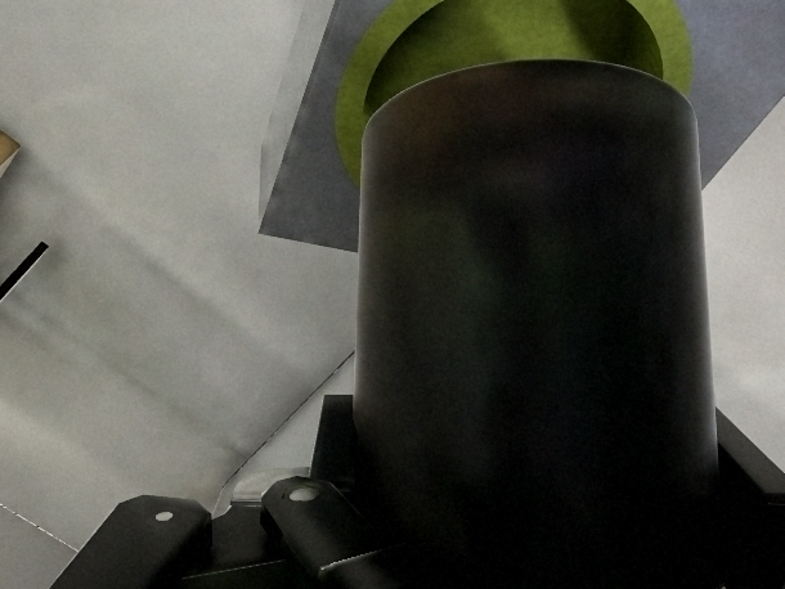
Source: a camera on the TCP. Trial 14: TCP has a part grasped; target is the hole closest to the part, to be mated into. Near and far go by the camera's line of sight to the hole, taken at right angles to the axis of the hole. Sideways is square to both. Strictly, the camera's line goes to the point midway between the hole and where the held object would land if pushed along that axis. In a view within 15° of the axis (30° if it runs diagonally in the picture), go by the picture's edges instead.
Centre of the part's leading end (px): [522, 131]
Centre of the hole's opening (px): [510, 117]
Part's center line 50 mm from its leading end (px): [526, 385]
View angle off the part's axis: 67 degrees
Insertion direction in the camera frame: [-0.06, -0.77, 0.63]
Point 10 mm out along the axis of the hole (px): [519, 146]
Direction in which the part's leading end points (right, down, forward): [0.02, -0.98, 0.18]
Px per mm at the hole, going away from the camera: 3.6
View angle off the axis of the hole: 39 degrees
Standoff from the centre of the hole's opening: 15.4 mm
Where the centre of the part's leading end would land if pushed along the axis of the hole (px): [509, 85]

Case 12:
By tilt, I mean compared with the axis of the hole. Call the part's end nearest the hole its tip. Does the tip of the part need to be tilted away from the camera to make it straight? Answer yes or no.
yes

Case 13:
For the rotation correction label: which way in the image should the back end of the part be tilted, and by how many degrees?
Right, 14°

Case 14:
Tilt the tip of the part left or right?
Left

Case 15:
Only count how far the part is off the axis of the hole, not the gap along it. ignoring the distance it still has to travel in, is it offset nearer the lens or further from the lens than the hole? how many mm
nearer the lens, 8.1 mm

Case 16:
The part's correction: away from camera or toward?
Away from the camera.
